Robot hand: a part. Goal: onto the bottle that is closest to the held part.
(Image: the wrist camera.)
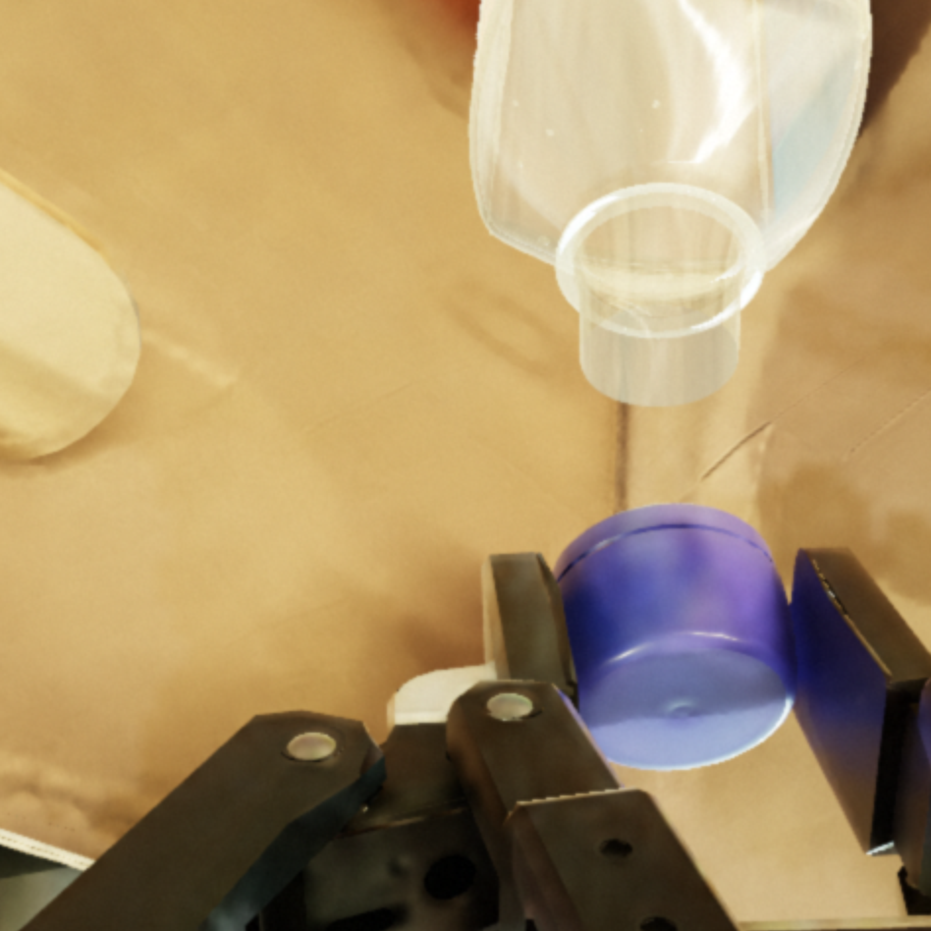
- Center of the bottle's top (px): (658,359)
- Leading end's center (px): (659,577)
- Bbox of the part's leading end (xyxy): [548, 499, 773, 647]
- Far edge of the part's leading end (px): (661,646)
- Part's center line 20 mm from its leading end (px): (680,700)
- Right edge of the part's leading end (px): (772,567)
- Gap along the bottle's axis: 36.9 mm
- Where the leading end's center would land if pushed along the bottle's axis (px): (660,362)
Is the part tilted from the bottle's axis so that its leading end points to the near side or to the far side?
Far side
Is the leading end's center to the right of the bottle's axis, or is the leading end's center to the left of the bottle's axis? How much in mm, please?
Right, 0.3 mm
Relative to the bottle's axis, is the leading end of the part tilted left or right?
Left
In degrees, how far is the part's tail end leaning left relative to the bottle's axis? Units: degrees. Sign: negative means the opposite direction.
-7
